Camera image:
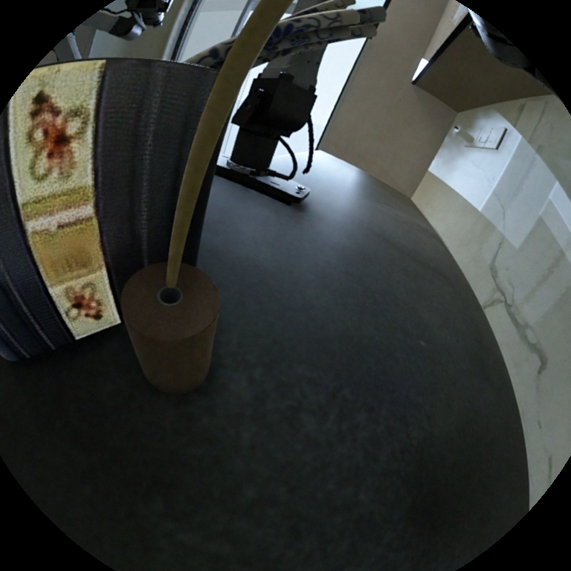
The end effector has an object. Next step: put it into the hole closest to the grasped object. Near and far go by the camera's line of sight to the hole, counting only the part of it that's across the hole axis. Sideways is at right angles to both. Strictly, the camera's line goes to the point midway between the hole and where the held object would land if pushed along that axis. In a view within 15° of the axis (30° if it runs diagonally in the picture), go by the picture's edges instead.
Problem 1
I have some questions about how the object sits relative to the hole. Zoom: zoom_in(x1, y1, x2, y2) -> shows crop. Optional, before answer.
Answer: zoom_in(130, 220, 230, 320)
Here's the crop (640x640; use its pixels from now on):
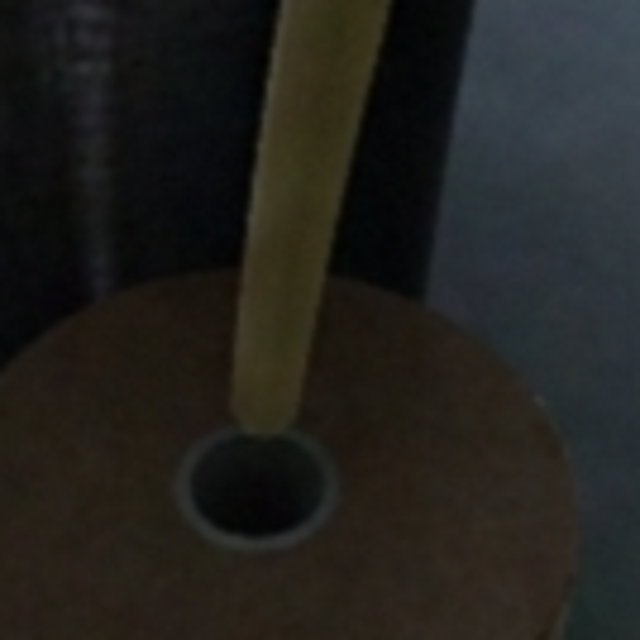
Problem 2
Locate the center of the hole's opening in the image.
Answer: [257, 484]
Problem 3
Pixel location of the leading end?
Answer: [261, 418]
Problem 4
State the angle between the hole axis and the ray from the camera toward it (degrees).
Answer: 42°
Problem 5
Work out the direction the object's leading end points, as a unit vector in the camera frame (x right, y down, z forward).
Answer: [-0.42, 0.71, 0.57]
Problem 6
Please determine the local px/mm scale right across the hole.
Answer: 17.6
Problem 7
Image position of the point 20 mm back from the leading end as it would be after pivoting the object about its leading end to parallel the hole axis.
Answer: [267, 110]
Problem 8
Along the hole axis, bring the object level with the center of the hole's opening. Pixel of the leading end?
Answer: [262, 457]
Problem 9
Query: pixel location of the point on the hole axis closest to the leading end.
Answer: [256, 445]
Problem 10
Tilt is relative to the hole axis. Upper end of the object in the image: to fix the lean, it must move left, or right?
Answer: left
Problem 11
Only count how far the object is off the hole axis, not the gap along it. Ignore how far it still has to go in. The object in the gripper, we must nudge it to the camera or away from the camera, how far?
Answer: To the camera, 2.0 mm.
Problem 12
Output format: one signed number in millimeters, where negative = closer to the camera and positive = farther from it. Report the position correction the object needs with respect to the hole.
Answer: -2.0
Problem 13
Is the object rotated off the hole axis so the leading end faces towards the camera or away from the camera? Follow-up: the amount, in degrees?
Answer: towards, 1°
